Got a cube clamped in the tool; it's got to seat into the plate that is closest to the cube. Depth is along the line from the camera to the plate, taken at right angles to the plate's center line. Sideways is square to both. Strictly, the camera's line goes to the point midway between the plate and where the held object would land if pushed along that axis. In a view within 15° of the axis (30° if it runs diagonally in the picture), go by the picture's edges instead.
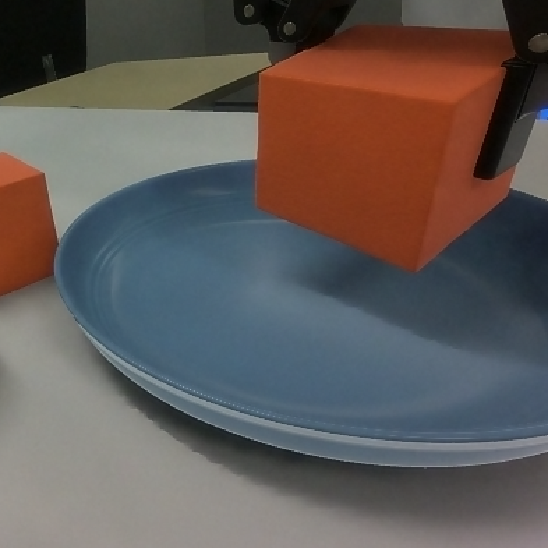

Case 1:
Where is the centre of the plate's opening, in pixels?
(284, 235)

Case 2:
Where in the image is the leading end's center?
(371, 202)

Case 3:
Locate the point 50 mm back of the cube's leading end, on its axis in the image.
(390, 86)

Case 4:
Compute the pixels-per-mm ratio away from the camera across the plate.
1.1

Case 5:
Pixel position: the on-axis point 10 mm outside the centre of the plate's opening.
(284, 214)

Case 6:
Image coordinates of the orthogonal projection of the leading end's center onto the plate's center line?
(284, 212)

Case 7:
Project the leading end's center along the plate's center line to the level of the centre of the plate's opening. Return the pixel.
(369, 226)

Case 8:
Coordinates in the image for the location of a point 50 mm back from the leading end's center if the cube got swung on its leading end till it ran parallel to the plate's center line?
(378, 80)

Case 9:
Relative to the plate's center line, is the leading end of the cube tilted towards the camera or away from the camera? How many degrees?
Away, 9 degrees

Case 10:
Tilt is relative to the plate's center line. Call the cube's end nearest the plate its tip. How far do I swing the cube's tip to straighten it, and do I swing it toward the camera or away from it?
9°, toward the camera

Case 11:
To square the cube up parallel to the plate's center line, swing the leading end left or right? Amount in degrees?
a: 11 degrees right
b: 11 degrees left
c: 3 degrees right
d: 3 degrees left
c

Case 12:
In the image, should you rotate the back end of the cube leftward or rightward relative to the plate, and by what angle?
Leftward, 3°

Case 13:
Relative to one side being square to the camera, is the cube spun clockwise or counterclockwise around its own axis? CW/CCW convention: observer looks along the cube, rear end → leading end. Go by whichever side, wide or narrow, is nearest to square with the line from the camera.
Clockwise
